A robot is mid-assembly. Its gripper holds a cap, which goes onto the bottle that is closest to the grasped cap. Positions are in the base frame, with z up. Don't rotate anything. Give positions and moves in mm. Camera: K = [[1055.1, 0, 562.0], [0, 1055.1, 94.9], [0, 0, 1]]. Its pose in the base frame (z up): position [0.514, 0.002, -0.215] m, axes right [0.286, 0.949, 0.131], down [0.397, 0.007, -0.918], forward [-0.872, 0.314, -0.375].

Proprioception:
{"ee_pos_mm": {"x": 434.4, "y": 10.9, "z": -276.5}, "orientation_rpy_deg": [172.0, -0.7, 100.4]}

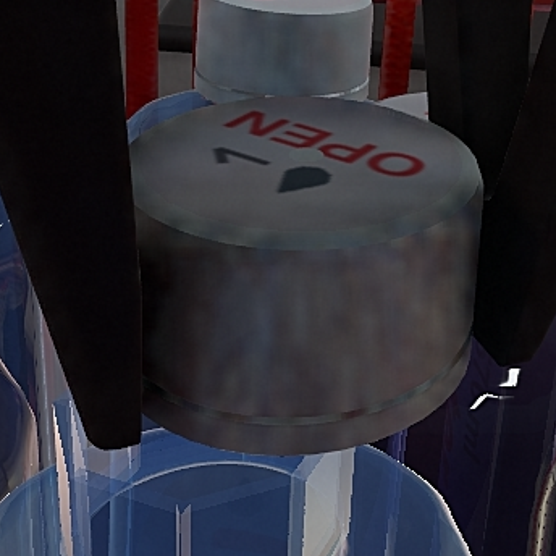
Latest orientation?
[172.0, -0.7, 100.4]
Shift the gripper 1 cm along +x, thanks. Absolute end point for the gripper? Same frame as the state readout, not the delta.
{"x": 444.4, "y": 10.9, "z": -276.5}
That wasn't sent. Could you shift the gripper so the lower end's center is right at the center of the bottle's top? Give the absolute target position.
{"x": 436.3, "y": 2.8, "z": -281.2}
